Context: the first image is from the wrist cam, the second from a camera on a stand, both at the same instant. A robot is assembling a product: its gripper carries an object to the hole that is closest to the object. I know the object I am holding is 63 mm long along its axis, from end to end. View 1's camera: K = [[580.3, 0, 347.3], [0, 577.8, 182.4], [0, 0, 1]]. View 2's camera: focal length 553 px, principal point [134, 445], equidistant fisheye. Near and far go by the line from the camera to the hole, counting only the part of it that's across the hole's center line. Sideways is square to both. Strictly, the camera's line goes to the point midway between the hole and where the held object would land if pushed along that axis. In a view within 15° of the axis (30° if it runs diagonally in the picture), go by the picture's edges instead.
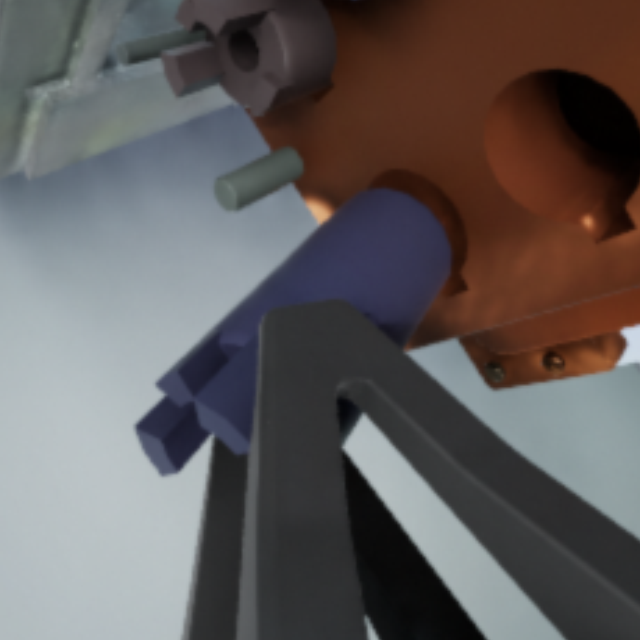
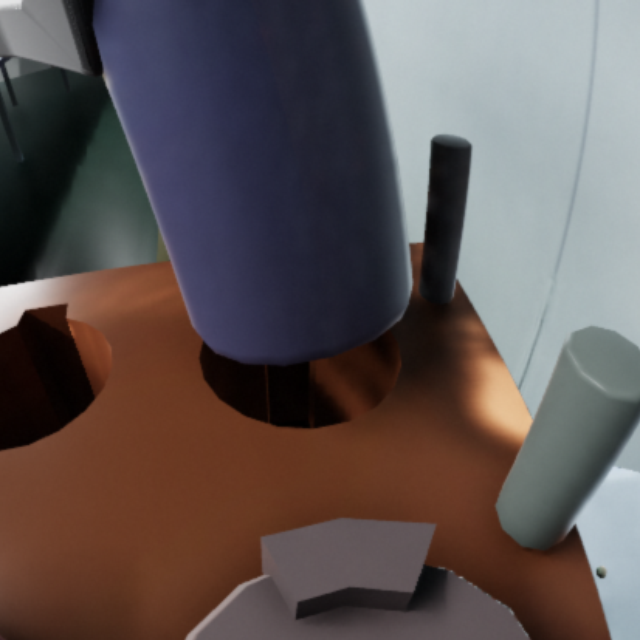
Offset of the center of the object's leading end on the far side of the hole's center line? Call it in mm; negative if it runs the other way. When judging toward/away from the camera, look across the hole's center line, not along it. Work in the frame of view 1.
0.2
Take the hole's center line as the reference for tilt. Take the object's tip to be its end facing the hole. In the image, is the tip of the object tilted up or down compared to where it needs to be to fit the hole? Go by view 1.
up
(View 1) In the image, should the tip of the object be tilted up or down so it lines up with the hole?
down
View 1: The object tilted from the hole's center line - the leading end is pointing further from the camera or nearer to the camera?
further
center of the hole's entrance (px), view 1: [417, 234]
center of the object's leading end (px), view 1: [392, 242]
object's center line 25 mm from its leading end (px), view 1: [336, 309]
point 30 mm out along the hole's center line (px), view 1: [332, 301]
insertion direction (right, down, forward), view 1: [0.64, -0.38, 0.66]
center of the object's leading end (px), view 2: [302, 306]
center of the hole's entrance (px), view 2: [298, 341]
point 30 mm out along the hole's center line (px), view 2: [287, 139]
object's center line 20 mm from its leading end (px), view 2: [268, 160]
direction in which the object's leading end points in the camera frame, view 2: [0.33, 0.73, 0.60]
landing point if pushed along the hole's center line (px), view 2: [303, 350]
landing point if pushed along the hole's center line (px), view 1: [411, 227]
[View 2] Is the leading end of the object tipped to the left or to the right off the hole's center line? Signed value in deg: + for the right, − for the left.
9
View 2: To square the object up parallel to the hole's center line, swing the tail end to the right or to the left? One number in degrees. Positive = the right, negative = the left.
9
